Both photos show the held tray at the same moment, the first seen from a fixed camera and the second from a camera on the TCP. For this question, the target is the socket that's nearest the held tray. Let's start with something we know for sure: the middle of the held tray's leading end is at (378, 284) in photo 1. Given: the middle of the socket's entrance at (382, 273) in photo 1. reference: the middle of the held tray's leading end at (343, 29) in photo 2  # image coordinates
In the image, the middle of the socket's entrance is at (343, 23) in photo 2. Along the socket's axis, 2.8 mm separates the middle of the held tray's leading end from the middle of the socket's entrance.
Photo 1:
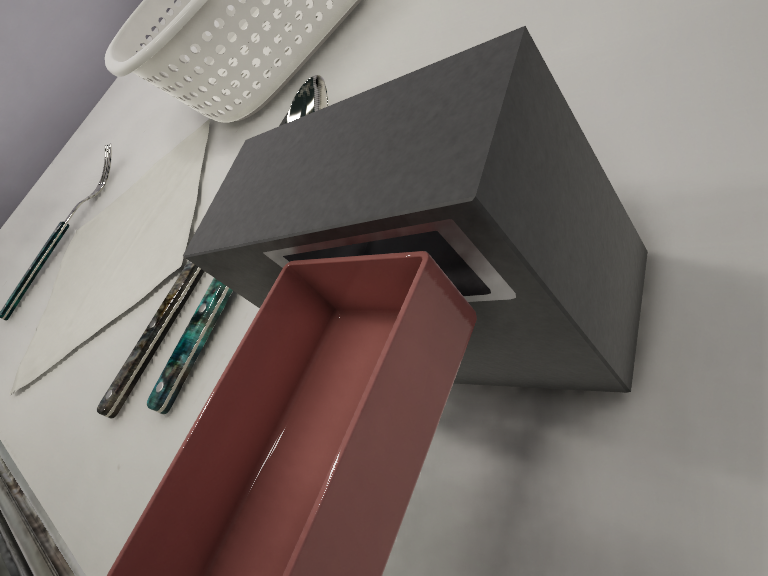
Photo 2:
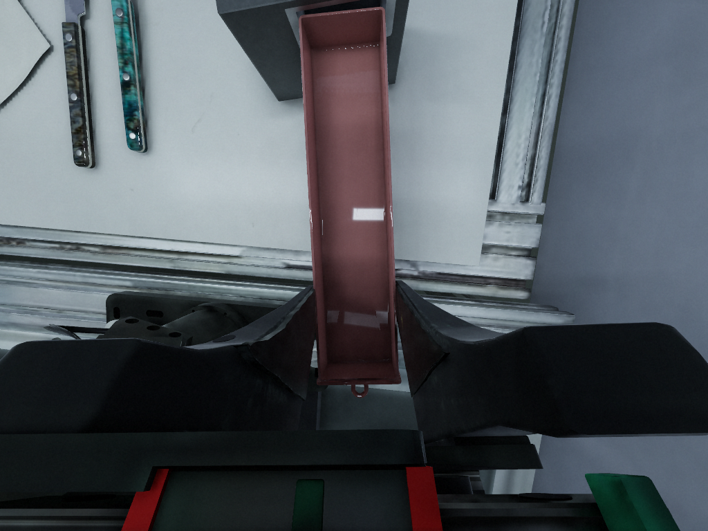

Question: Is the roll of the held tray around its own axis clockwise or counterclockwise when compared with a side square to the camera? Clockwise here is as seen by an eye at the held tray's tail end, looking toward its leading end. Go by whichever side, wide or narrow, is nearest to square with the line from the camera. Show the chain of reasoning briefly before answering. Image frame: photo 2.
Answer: Across its leading end, its midline runs from (304, 33) to (383, 25)
Square to the camera, that would run from (303, 31) to (383, 27)
So it's rolled about 3° counterclockwise
So: counterclockwise
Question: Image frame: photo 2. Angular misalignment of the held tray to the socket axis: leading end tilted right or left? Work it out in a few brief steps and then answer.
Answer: Leading end at (343, 29)
50 mm back along its center line: (347, 118)
If it were straight, that would be at (352, 121)
The difference has a component of 4.9 px left
At about 1.69 px/mm, that's 4.9 / 1.69 = 2.9 mm
Its tail end leans asin(2.9 / 50) = 3° that way, so its leading end points right
So: right
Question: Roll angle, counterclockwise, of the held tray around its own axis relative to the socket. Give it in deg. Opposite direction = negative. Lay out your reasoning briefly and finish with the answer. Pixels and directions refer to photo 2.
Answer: Across its leading end, its midline runs from (304, 33) to (383, 25)
Matched to the socket, that would run from (304, 33) to (383, 24)
So it's rolled about 1° clockwise
So: -1
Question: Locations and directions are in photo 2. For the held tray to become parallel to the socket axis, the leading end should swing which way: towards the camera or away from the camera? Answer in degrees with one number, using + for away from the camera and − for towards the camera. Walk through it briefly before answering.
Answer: Leading end at (343, 29)
50 mm back along its center line: (347, 118)
If it were straight, that would be at (352, 121)
The difference has a component of 2.8 px towards the camera
At about 0.79 px/mm, that's 2.8 / 0.79 = 3.5 mm
Its tail end leans asin(3.5 / 50) = 4° that way, so its leading end points away from the camera
So: -4
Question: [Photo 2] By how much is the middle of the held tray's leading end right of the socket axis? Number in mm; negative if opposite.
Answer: -0.2
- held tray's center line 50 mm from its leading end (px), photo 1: (280, 490)
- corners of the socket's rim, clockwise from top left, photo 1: (282, 256), (436, 230), (495, 294), (344, 304)
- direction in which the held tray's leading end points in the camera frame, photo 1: [0.38, -0.82, 0.43]
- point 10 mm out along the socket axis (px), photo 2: (345, 42)
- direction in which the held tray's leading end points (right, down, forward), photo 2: [-0.05, -1.00, -0.05]
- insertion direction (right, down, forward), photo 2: [-0.11, -0.99, -0.12]
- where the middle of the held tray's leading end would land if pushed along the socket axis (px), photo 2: (342, 23)
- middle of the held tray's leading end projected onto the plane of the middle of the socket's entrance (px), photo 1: (382, 274)
